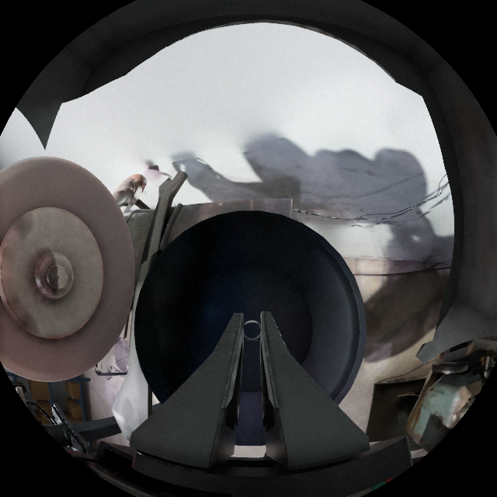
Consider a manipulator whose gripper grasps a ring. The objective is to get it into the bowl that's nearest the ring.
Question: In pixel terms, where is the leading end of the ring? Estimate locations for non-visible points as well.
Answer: (252, 330)

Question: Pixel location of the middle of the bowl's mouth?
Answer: (224, 328)

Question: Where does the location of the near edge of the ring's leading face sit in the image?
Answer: (262, 328)

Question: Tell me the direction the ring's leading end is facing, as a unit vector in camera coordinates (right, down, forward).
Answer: [0.02, 0.22, 0.98]

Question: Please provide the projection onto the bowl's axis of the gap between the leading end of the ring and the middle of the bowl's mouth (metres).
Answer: 0.017 m

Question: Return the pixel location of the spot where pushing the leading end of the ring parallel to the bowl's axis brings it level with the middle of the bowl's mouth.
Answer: (258, 329)

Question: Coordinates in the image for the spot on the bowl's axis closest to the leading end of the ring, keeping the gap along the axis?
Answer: (213, 328)

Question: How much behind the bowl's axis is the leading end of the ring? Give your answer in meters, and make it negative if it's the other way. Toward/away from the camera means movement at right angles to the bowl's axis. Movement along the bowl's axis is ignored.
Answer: -0.025

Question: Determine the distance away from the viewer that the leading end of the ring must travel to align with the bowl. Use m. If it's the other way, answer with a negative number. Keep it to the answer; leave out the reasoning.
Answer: 0.025

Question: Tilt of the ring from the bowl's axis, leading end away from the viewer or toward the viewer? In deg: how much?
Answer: Hard to tell from this view: probably between 10° away and 45° away. A closer look or another angle would help.

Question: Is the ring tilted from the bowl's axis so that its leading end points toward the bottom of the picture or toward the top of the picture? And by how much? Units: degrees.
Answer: Can't tell exactly from this view: probably between 26° up and 8° down. I'd look again from closer, or from another side.
